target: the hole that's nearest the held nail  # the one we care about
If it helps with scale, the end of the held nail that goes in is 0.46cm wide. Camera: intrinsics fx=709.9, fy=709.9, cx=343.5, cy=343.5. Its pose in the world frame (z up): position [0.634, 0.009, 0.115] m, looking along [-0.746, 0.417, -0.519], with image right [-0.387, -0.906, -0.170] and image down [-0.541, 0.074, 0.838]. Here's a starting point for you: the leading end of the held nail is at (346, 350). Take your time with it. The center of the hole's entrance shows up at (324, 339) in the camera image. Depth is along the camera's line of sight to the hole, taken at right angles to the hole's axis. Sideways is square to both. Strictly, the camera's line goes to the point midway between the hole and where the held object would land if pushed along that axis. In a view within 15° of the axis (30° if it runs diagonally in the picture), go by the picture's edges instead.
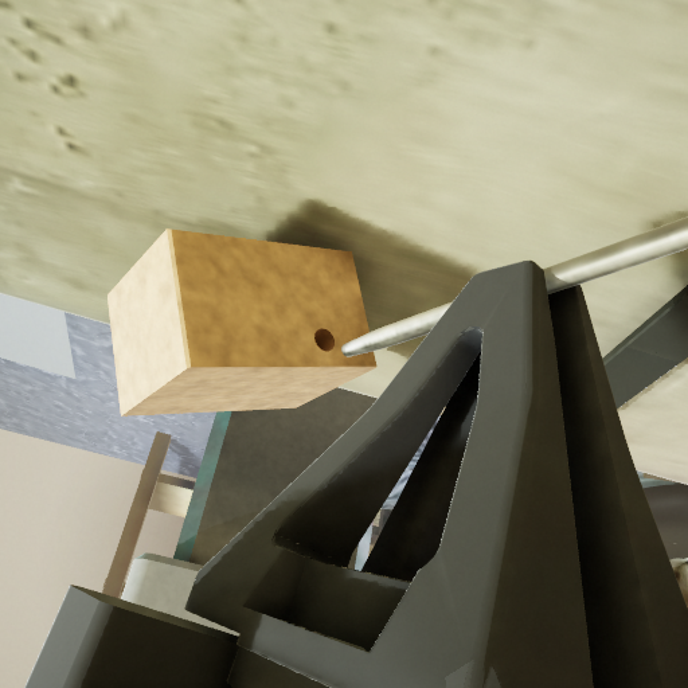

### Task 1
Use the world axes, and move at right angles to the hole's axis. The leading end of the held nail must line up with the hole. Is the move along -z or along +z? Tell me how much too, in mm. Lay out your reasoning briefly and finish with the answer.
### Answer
Move down in the image ≈ -4.7 mm, along [-0.67, -0.38, 0.64]
Move farther from the camera ≈ -2.8 mm, along [-0.55, -0.32, -0.77]
z: -4.7 × 0.64 + -2.8 × -0.77 = -0.9 mm
Final answer: -z, 0.9 mm

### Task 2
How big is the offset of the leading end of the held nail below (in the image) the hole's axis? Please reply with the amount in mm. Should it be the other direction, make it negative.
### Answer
+4.7

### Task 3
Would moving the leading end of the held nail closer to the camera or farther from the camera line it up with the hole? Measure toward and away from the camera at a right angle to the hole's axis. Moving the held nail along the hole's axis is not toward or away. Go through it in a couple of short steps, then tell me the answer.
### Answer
Leading end at (346, 350), hole at (324, 339)
Gap along the axis ≈ 1.9 mm
Pushed straight in, it lands at (342, 352)
Its miss has a component of 8.7 px farther from the camera
Scale that way ≈ 3.15 px/mm
Offset = 8.7 / 3.15 = 2.8 mm
Final answer: closer

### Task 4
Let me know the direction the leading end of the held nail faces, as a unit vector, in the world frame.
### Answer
[-0.43, 0.90, -0.09]

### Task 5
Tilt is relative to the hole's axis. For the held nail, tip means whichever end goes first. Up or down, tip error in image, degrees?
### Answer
Up 7°

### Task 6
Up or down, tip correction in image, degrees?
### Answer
Down 7°
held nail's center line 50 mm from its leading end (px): (519, 290)
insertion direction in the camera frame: [-0.59, 0.34, 0.73]
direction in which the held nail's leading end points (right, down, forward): [-0.63, 0.23, 0.74]
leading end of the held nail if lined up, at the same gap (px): (329, 337)
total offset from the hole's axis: 5.5 mm
